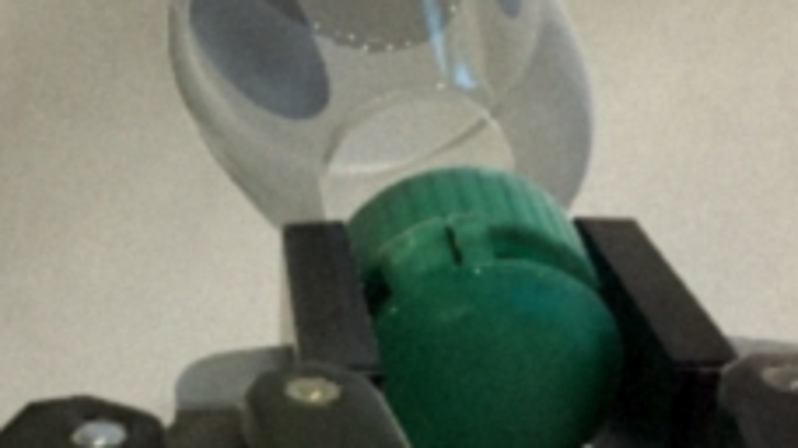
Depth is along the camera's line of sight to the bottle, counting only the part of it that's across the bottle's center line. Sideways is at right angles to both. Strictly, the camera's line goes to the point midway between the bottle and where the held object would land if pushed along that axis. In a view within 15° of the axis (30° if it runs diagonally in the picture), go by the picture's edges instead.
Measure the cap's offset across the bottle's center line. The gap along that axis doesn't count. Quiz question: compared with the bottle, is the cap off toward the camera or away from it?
Away from it
